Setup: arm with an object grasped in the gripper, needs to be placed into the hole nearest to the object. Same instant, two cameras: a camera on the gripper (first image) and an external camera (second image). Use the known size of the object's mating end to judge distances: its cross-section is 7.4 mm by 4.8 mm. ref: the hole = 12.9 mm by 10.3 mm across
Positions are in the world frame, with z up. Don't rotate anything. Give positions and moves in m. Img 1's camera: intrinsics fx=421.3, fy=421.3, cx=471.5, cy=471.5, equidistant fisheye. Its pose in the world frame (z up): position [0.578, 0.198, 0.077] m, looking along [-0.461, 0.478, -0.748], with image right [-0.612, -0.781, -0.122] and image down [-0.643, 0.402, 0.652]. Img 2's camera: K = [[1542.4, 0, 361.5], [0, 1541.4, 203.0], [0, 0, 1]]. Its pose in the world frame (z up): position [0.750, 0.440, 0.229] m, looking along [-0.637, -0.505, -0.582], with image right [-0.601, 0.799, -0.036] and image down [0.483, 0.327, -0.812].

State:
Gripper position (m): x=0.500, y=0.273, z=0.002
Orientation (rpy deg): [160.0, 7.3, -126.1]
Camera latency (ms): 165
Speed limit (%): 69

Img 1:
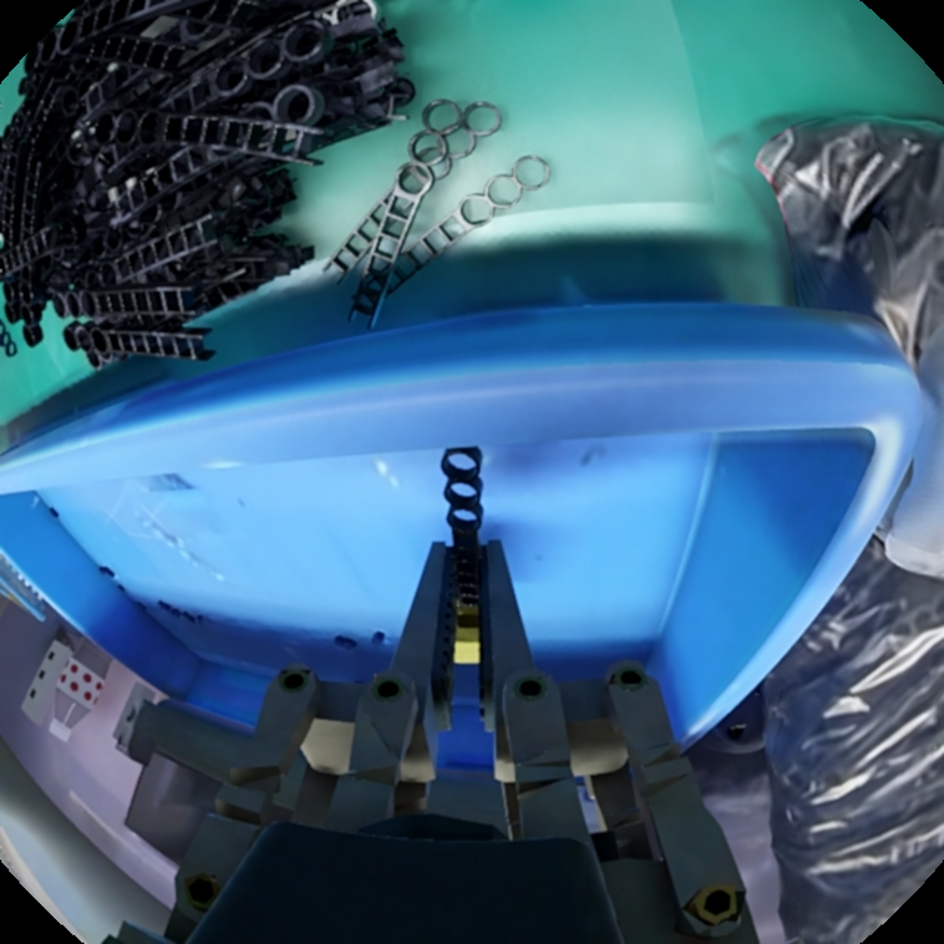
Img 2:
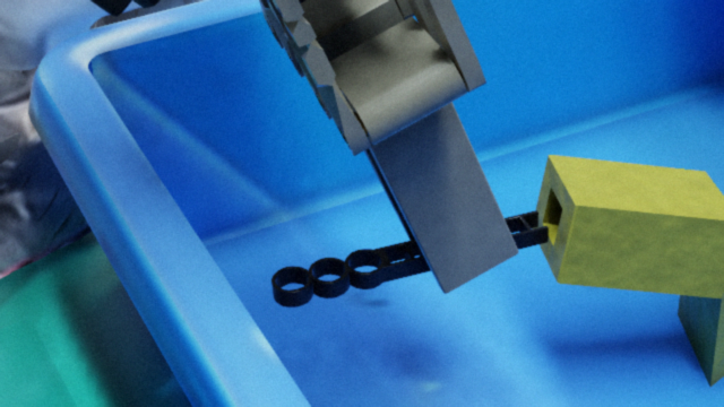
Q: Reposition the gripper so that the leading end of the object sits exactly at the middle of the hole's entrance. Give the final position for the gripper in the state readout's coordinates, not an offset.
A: x=0.496, y=0.274, z=0.003

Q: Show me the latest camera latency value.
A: 165 ms
